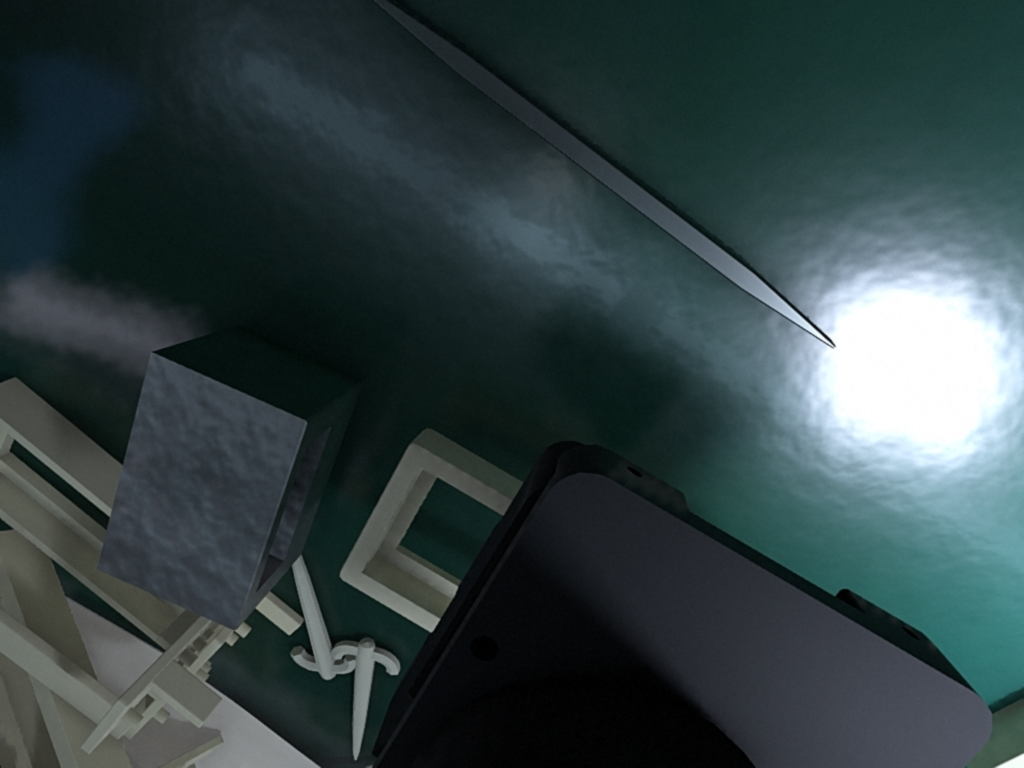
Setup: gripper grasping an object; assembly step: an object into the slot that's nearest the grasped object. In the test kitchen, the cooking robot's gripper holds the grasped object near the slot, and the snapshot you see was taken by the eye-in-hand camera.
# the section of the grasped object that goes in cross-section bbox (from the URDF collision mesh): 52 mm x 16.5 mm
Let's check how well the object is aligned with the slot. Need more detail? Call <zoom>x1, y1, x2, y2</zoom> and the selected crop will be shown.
<zoom>180, 240, 630, 690</zoom>
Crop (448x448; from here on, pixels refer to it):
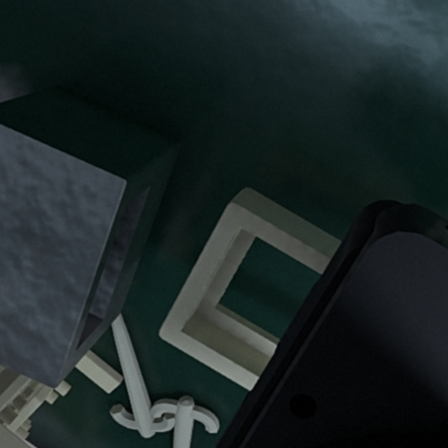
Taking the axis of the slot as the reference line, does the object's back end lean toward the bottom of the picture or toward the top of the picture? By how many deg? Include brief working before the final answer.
Leading end at [201, 259]
30 mm back along its center line: [283, 307]
If it were straight, that would be at [288, 298]
The difference has a component of 10.7 px toward the bottom of the picture
At about 3.29 px/mm, that's 10.7 / 3.29 = 3.3 mm
Its back end leans asin(3.3 / 30) = 6° that way, so its leading end points toward the top of the picture
Answer: 6° down
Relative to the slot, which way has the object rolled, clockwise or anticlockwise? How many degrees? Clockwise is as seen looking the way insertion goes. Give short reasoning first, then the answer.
Across its leading end, its midline runs from [166, 322] to [237, 192]
Matched to the slot, that would run from [168, 320] to [236, 193]
So it's rolled about 3° clockwise
Answer: 3° clockwise
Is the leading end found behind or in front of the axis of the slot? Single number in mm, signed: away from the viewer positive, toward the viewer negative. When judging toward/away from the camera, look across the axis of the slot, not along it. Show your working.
Leading end at [201, 259], slot at [113, 267]
Gap along the axis ≈ 24.5 mm
Pushed straight in, it lands at [130, 228]
Its miss has a component of 3.6 px toward the viewer
Scale that way ≈ 0.75 px/mm
Offset = 3.6 / 0.75 = 4.8 mm
Answer: -4.8
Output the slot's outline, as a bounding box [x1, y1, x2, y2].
[75, 184, 151, 351]
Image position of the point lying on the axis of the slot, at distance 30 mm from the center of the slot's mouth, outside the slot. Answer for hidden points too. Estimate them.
[199, 306]
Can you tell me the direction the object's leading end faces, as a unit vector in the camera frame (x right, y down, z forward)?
[-0.86, -0.50, 0.02]
